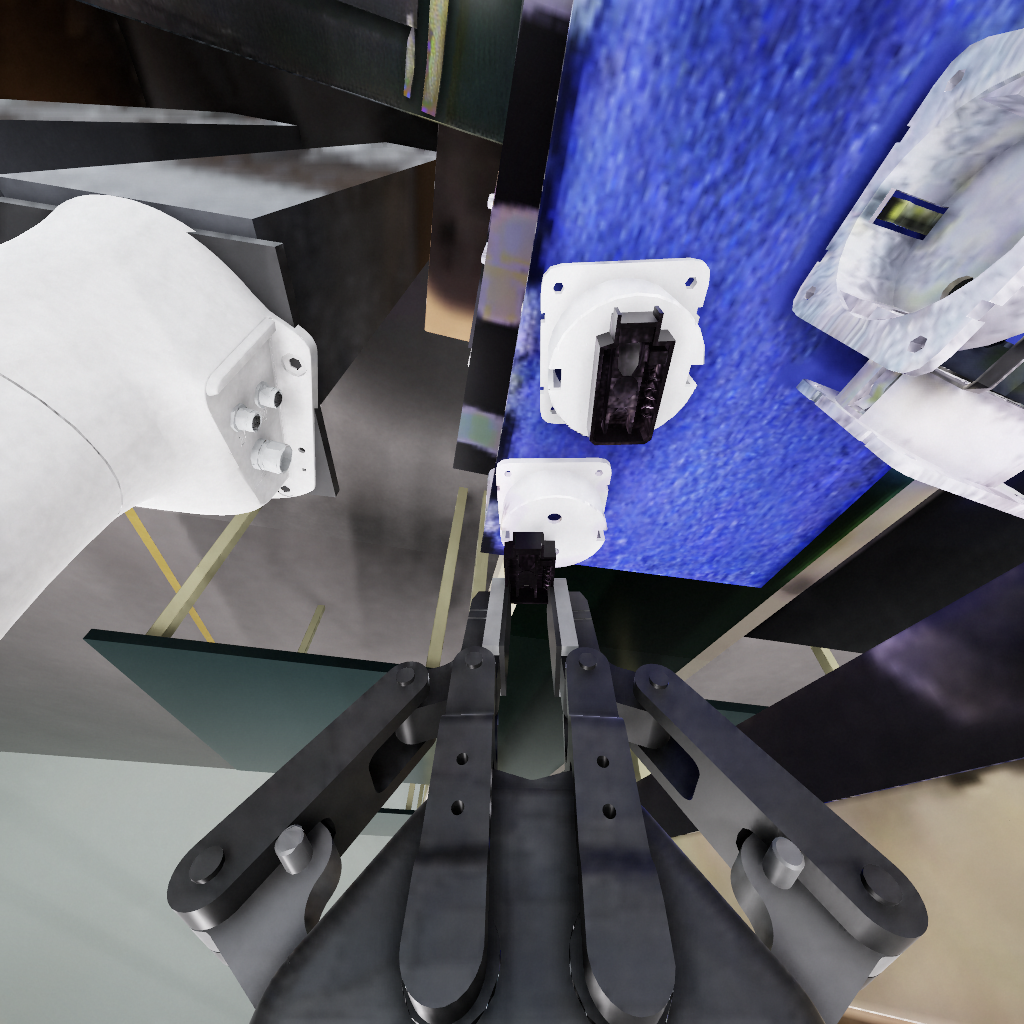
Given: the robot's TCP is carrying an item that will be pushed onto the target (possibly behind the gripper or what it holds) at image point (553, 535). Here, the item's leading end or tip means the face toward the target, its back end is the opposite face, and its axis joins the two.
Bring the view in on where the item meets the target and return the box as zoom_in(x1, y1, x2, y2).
zoom_in(370, 380, 650, 660)
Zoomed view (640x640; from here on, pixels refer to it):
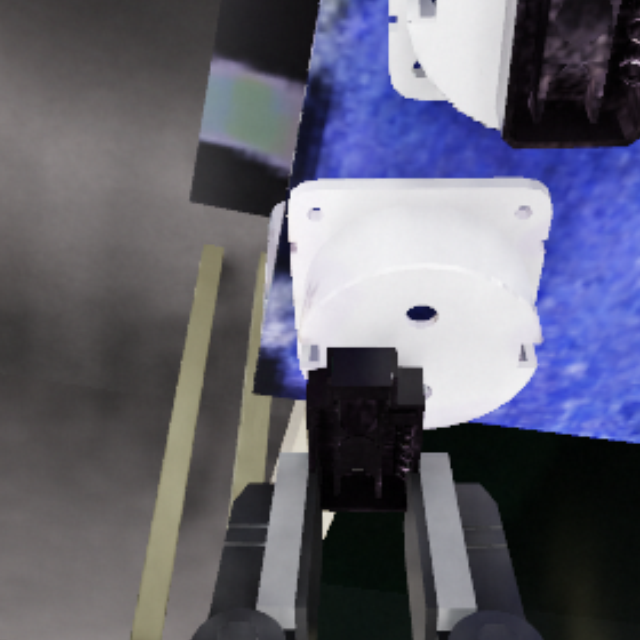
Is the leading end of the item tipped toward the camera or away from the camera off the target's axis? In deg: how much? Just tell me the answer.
toward, 1°
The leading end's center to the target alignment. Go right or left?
right
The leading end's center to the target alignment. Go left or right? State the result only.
right
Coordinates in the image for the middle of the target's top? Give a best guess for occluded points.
(419, 356)
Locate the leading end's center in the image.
(364, 416)
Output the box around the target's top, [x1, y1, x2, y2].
[299, 265, 542, 430]
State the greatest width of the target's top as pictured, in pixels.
244 px
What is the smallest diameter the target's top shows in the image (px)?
164 px
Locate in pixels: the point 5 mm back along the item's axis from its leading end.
(364, 441)
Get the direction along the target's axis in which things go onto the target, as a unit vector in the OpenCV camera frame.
[0.02, -0.70, 0.71]
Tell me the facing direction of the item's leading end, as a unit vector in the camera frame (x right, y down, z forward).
[0.03, -0.71, 0.71]
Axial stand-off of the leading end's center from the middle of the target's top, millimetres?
12.2 mm
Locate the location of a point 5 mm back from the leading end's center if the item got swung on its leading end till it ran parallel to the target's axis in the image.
(364, 441)
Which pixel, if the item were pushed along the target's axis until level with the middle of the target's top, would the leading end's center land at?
(363, 360)
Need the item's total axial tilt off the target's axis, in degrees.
1°
